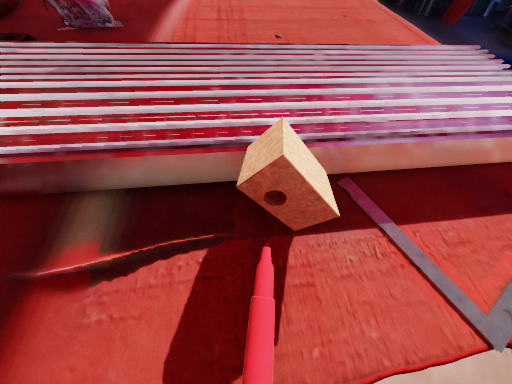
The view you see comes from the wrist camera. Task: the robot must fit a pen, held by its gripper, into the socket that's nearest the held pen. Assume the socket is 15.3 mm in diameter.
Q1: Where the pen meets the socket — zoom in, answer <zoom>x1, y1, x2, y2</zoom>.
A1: <zoom>200, 150, 380, 330</zoom>
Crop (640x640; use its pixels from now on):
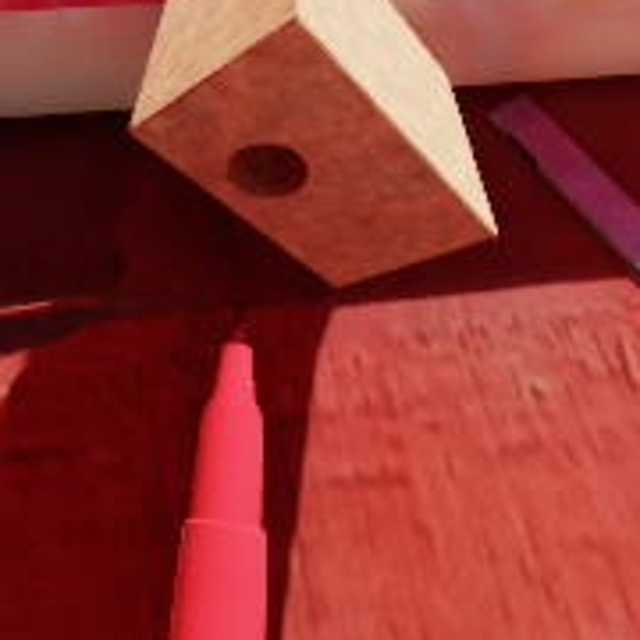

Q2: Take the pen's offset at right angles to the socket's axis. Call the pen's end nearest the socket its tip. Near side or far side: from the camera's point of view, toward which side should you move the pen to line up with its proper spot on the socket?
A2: Near side

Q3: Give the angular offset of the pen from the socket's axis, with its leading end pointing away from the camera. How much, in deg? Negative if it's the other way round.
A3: -5

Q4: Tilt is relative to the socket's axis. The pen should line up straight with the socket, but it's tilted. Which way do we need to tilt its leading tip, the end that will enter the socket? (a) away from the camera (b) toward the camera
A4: a
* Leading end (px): [240, 300]
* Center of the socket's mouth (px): [266, 172]
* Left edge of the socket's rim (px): [225, 170]
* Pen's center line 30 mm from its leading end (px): [225, 515]
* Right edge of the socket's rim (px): [308, 174]
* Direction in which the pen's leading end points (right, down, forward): [0.11, -0.78, 0.62]
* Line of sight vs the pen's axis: 67°
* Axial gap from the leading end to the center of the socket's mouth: 22.3 mm
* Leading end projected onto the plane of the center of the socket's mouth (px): [247, 196]
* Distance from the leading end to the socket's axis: 8.0 mm
